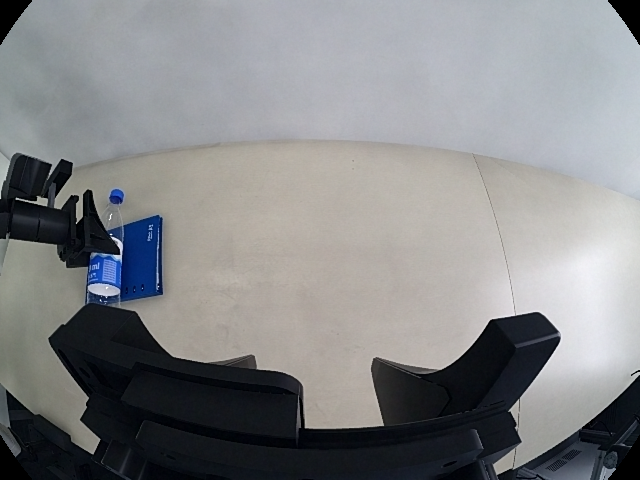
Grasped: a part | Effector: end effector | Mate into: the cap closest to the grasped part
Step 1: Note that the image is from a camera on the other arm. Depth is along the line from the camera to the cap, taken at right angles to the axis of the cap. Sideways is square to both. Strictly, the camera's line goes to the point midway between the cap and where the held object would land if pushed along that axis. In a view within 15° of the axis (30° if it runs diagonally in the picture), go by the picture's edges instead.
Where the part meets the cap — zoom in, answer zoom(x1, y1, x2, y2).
zoom(80, 160, 180, 260)
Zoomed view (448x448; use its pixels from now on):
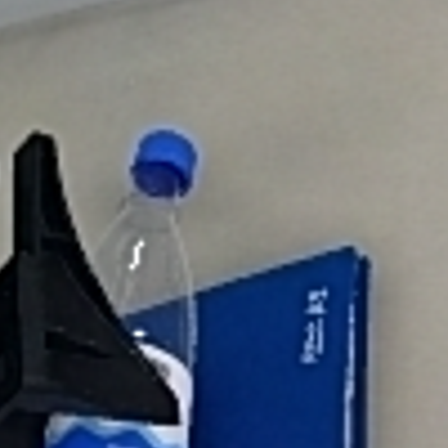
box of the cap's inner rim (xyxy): [135, 161, 186, 195]
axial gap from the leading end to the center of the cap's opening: 3.2 mm
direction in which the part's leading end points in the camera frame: [-0.26, -0.87, 0.42]
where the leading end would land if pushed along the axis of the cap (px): (157, 175)
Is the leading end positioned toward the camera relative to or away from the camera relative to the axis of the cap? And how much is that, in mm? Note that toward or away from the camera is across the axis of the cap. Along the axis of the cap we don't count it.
Unclear from this view: somewhere between 10.0 mm toward and 5.0 mm away. I'd look again from closer, or from another side.
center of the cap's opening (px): (160, 179)
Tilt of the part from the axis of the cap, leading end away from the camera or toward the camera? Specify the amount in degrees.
3° away
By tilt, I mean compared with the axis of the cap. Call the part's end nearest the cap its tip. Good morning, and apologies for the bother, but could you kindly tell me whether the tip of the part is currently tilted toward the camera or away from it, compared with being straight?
Away
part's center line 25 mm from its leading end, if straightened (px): (144, 227)
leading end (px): (155, 181)
